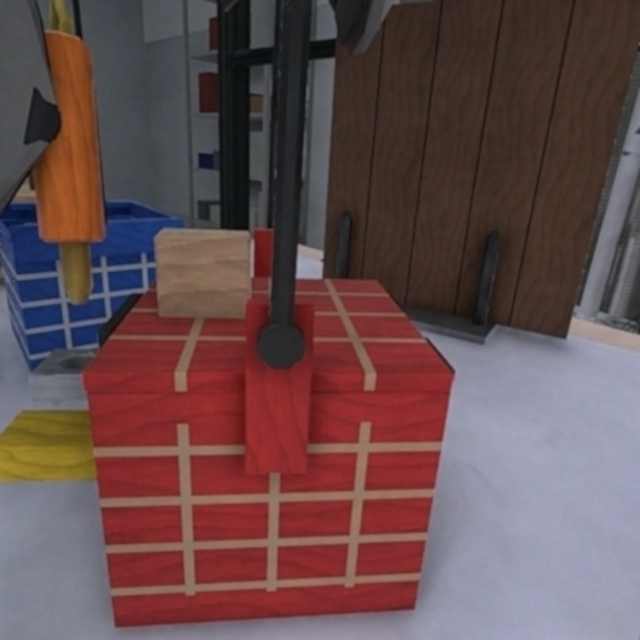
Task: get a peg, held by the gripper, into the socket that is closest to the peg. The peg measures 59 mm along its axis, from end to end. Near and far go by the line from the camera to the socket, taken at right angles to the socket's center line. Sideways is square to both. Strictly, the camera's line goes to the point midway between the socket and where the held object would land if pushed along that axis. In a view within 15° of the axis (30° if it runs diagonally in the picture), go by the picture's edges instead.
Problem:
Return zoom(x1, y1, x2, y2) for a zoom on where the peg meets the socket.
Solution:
zoom(0, 160, 240, 400)
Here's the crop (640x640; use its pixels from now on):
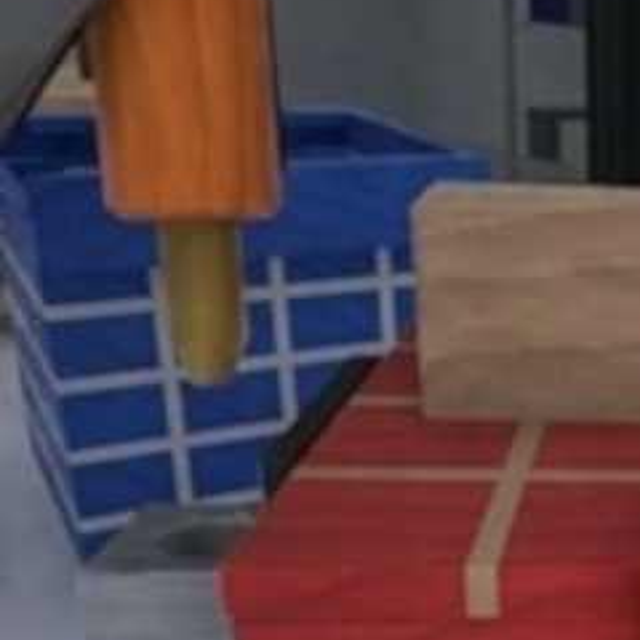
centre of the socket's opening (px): [211, 536]
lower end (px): [213, 382]
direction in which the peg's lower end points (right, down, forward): [0.00, 0.98, 0.19]
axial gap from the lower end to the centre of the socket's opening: 15 mm
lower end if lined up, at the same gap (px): [192, 383]
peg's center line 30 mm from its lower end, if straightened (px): [173, 42]
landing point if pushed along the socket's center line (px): [231, 535]
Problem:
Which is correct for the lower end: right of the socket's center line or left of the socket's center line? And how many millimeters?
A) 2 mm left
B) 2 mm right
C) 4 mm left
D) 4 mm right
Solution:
B
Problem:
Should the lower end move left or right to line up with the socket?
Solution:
left
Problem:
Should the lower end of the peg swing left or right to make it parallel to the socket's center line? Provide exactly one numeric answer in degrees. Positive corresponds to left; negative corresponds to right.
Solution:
-1
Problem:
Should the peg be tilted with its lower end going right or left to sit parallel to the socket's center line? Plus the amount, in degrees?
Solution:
right, 1°
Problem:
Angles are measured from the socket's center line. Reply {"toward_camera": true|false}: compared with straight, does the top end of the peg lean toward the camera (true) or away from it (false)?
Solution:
{"toward_camera": false}
